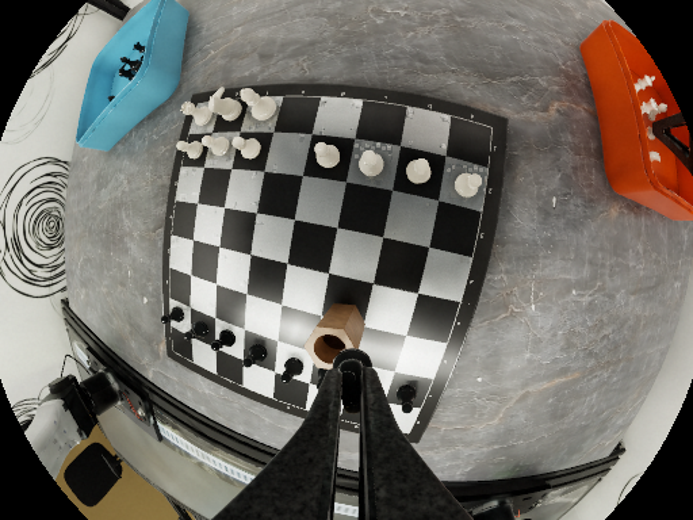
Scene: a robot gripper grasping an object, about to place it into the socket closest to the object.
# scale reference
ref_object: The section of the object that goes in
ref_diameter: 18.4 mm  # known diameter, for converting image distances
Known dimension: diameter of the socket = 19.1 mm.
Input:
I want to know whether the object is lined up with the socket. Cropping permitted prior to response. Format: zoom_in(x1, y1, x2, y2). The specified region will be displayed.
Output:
zoom_in(300, 300, 440, 440)
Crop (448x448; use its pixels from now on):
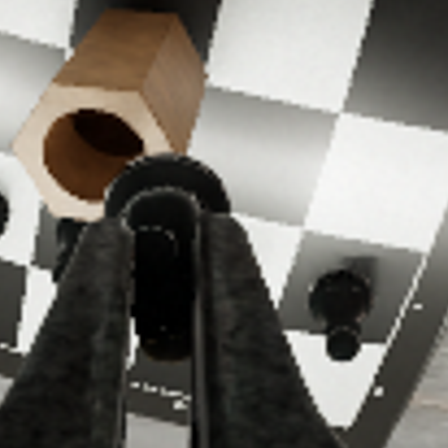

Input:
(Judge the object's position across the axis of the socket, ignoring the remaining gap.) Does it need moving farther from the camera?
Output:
Yes.

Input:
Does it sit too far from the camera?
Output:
No.

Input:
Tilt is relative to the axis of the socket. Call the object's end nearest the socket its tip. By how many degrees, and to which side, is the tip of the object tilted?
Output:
7° to the left

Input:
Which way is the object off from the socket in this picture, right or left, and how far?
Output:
Right, 13.4 mm

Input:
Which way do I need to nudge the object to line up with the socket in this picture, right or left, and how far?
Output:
Left, 13.4 mm

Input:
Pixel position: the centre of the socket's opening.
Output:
(94, 157)

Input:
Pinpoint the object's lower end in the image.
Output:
(167, 201)

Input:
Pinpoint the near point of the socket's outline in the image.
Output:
(111, 113)

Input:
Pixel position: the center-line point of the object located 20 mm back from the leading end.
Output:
(164, 281)

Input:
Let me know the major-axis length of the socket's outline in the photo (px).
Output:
109

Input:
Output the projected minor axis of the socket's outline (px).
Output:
91

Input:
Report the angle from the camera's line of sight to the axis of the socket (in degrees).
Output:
31

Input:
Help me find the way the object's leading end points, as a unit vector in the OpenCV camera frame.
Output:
[0.04, -0.14, 0.99]

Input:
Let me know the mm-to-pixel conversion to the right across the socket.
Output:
5.7

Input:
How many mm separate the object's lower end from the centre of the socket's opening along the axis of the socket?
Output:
21.1 mm

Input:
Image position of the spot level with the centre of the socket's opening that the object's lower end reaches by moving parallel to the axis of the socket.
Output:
(185, 139)

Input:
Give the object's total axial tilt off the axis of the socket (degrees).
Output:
8
